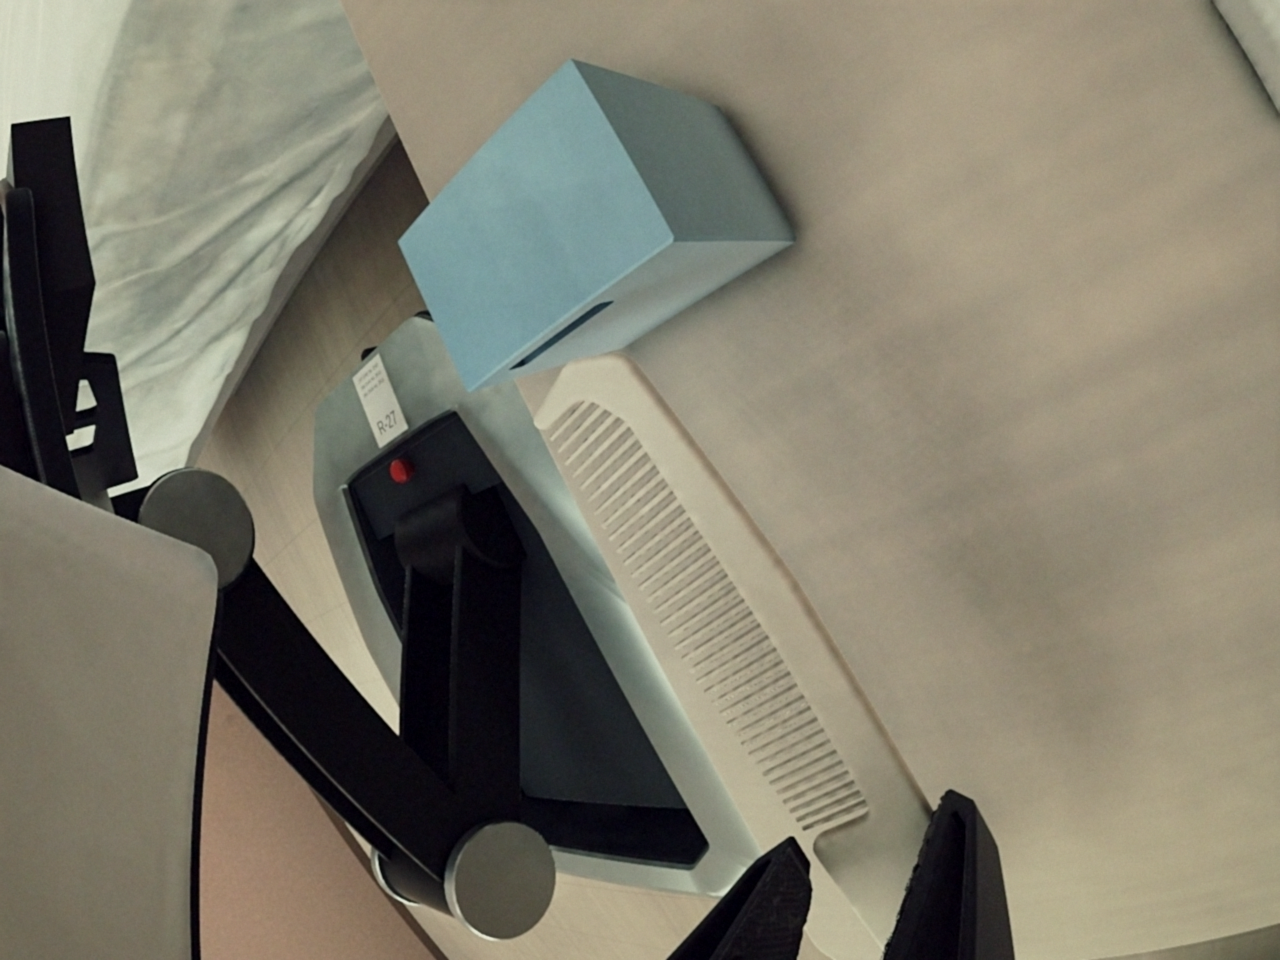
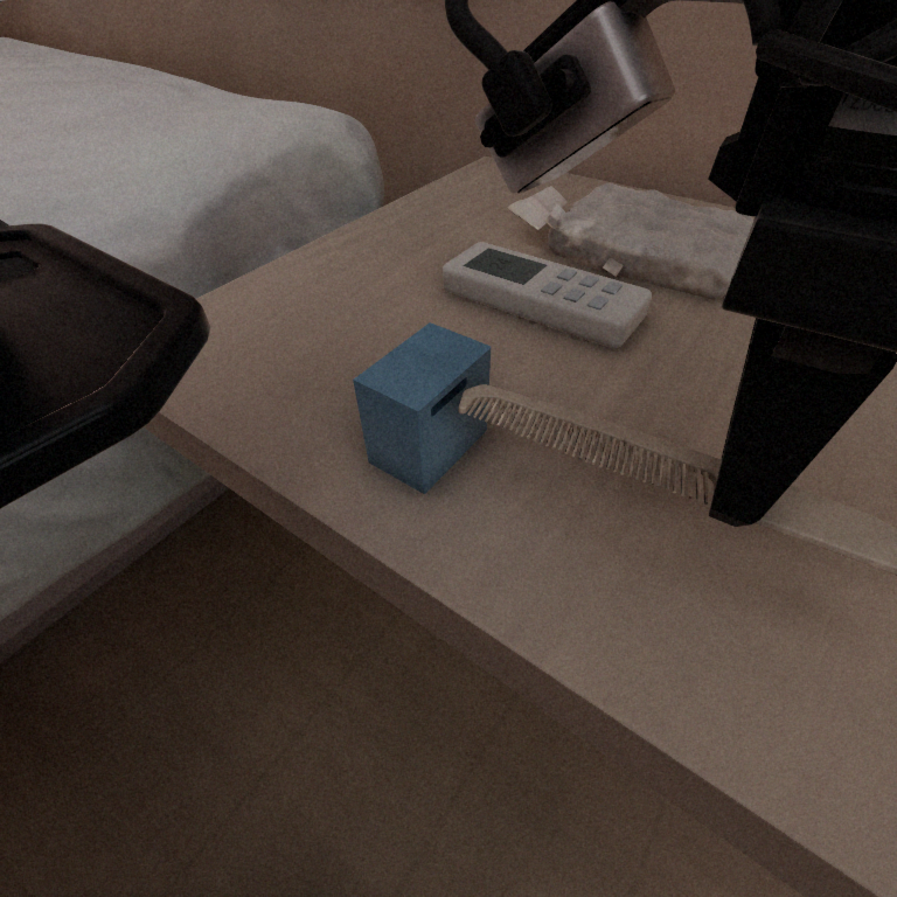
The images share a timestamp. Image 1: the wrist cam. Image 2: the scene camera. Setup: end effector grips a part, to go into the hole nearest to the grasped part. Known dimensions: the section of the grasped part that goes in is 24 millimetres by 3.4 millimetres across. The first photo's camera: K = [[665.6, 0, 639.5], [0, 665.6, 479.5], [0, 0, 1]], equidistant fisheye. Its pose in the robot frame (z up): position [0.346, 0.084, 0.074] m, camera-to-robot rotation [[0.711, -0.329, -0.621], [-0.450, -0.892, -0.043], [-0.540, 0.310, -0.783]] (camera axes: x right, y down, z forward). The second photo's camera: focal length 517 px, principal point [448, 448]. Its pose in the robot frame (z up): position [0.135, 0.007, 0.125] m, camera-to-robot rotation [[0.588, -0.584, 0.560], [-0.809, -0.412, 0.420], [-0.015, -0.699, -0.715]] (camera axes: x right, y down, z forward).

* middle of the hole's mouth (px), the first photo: [558, 336]
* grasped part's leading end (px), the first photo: [569, 363]
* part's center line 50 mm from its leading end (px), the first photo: [722, 611]
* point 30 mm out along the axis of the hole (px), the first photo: [634, 487]
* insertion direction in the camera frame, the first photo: [-0.45, -0.89, -0.04]
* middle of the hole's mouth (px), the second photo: [449, 396]
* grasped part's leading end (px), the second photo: [463, 393]
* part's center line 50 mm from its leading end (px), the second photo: [577, 434]
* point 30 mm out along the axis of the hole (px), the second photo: [510, 424]
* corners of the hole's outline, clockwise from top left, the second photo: [430, 408], [466, 376], [466, 385], [431, 418]
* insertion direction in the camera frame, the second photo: [-0.81, -0.41, 0.42]
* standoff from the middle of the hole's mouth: 5.8 mm
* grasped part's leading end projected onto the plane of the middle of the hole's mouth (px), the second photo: [452, 388]
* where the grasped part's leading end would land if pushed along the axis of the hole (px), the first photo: [554, 334]
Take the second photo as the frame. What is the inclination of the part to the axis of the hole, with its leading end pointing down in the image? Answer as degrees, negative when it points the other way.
3.8
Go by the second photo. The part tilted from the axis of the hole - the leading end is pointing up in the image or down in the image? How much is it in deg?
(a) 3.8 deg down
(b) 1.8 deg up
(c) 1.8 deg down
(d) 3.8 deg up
a
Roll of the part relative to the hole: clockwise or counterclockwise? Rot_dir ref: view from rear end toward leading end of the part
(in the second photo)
clockwise
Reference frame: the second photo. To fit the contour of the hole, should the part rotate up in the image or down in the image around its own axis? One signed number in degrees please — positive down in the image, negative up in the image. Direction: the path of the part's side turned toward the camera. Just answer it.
8.9
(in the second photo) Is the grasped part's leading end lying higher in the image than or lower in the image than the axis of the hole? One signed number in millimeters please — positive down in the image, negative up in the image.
-3.6
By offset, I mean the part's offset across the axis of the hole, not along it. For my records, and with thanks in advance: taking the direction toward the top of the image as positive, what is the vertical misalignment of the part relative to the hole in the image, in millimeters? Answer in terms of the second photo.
+3.6 mm
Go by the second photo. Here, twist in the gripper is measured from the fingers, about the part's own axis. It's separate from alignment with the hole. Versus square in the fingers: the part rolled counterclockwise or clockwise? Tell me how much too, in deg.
counterclockwise, 0.5 deg
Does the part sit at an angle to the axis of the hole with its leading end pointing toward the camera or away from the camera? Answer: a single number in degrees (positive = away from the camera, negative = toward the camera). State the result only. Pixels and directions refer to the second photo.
-4.5
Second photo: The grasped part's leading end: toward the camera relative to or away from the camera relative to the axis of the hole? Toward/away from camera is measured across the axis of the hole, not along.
toward
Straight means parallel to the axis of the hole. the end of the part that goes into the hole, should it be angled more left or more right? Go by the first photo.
right
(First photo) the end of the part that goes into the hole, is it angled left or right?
left
